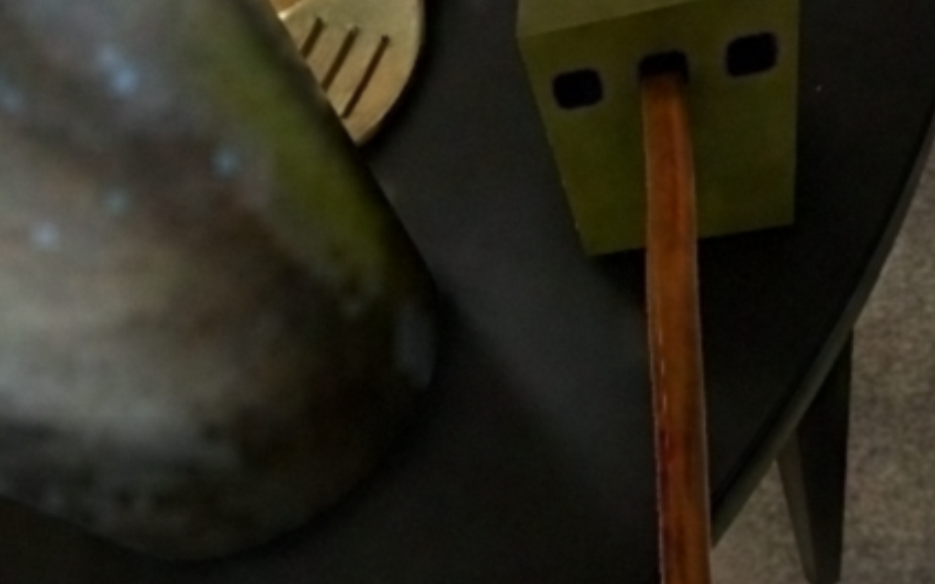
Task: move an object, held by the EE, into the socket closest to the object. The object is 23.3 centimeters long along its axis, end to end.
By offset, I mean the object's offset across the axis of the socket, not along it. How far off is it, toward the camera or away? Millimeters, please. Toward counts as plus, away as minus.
-2.1 mm
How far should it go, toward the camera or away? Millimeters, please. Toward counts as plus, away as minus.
+2.1 mm
